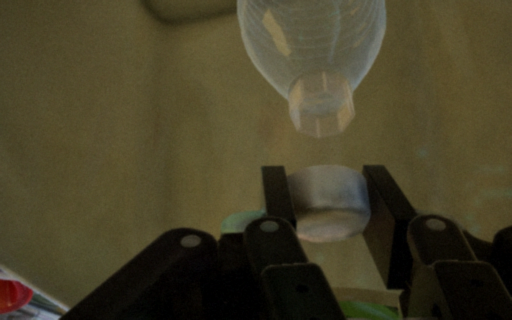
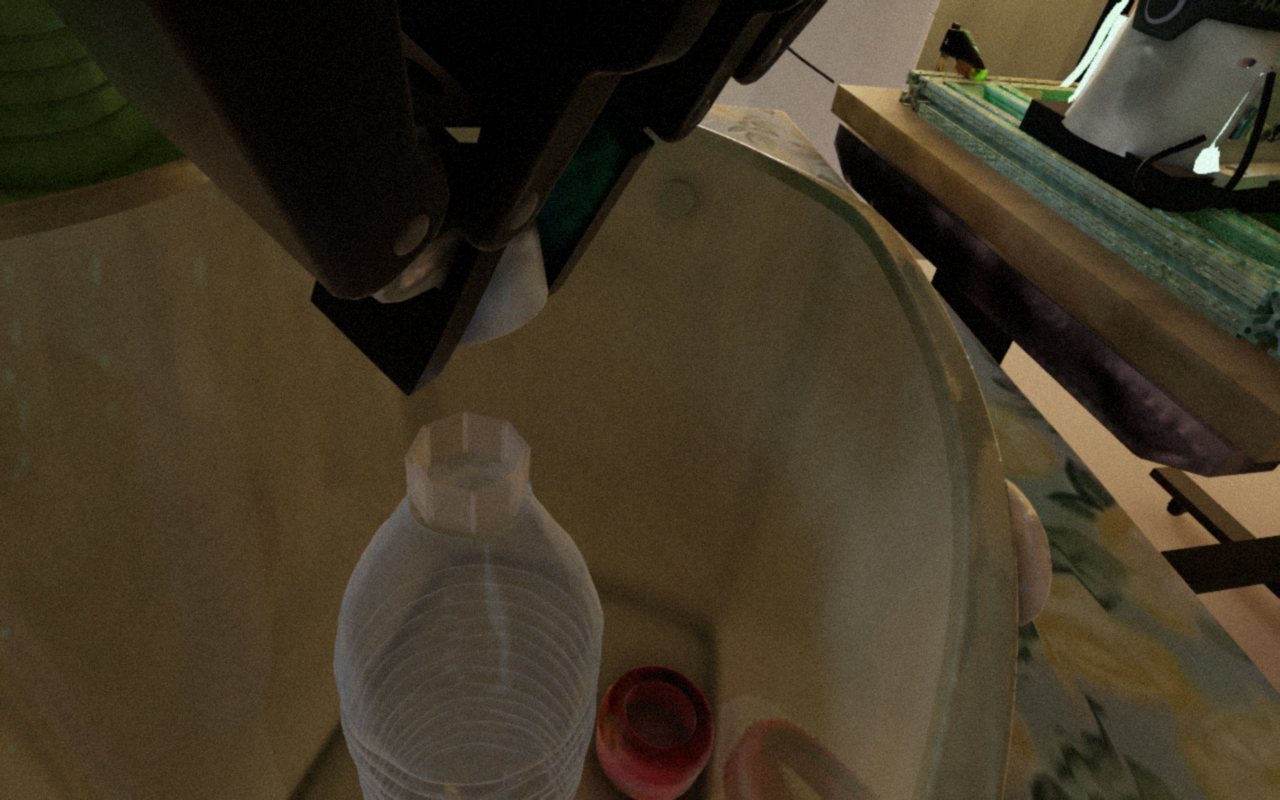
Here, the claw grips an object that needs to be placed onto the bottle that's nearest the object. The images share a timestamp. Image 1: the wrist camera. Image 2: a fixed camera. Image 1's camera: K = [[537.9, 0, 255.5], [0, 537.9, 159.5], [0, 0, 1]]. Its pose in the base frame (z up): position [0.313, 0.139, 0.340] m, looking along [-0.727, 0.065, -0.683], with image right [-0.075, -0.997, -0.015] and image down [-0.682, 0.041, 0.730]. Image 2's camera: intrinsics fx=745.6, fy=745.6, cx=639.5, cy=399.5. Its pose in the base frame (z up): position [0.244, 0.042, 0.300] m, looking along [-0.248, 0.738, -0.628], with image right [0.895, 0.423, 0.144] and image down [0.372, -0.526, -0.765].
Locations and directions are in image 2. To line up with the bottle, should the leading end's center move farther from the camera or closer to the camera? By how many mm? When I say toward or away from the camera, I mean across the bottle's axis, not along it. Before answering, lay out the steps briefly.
Image 2: leading end at (464, 307), bottle at (469, 451)
Image 1: leading end at (322, 185), bottle at (322, 115)
Let g be the gap along the axis, d the offset away from image 2's camera, and s the offset to the right in image 2
s ≈ -0.8 mm
In image 2 it looks 23.9 mm out along the axis: 0.72 g + 0.69 d = 23.9
In image 1 it looks -2.2 mm across the axis (right is positive): -0.86 d - 0.5 s = -2.2
Solving: g = 30.3 mm, d = 3.0 mm
Final answer: 3.0 mm closer
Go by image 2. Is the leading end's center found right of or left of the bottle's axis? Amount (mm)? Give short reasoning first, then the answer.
Leading end at (464, 307), bottle at (469, 451)
Gap along the axis ≈ 30.3 mm
Pushed straight on, it lands at (464, 440)
Its miss has a component of 4.4 px left
Scale that way ≈ 5.38 px/mm
Offset = 4.4 / 5.38 = 0.8 mm
Final answer: 0.8 mm left
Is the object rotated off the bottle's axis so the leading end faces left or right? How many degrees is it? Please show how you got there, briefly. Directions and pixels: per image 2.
Leading end at (464, 307)
10 mm back along its center line: (451, 252)
If it were straight, that would be at (463, 254)
The difference has a component of 12.2 px left
At about 6.49 px/mm, that's 12.2 / 6.49 = 1.9 mm
Its back end leans asin(1.9 / 10) = 11° that way, so its leading end points right
Final answer: 11° right
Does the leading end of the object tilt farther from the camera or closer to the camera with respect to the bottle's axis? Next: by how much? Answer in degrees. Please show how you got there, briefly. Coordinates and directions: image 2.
Leading end at (464, 307)
10 mm back along its center line: (451, 252)
If it were straight, that would be at (463, 254)
The difference has a component of 3.4 px farther from the camera
At about 3.14 px/mm, that's 3.4 / 3.14 = 1.1 mm
Its back end leans asin(1.1 / 10) = 6° that way, so its leading end points closer to the camera
Final answer: 6° closer
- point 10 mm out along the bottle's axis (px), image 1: (324, 135)
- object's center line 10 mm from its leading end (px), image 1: (325, 214)
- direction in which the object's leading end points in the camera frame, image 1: [-0.02, -0.86, 0.51]
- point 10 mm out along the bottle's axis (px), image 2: (469, 411)
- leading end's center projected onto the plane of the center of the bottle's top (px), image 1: (316, 120)
